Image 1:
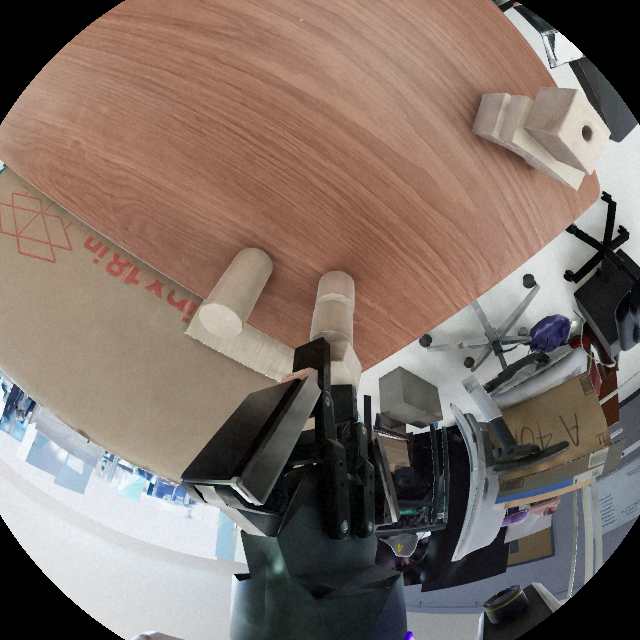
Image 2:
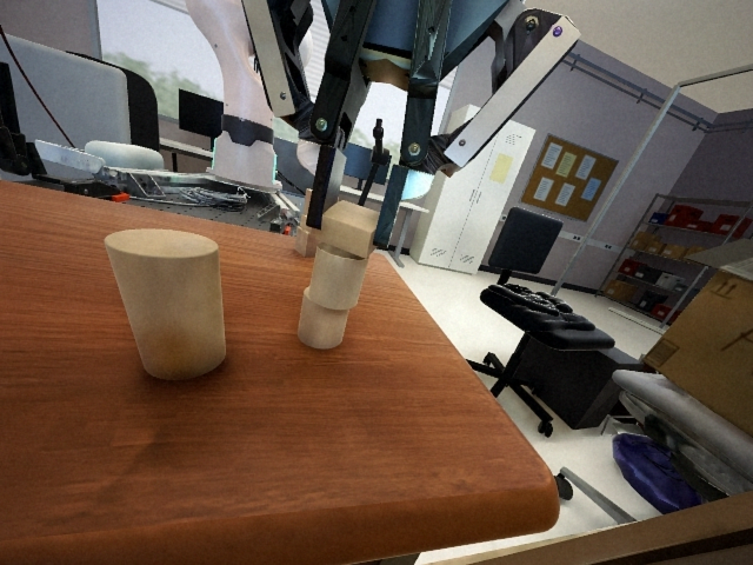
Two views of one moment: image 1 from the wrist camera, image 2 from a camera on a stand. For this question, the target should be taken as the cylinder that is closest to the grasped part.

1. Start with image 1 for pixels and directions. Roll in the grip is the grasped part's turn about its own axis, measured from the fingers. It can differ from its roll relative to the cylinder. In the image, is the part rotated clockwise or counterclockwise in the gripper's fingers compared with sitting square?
clockwise

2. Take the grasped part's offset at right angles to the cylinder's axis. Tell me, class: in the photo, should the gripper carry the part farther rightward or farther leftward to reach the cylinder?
It should carry it farther leftward.

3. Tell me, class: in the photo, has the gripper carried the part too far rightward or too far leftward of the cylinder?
It has carried it too far rightward.

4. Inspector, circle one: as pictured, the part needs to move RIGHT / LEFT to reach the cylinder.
Left

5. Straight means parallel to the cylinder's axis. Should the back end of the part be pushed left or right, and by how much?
Right, 12°

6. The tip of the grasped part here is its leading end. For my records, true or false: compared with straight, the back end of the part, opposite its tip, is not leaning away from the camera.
False
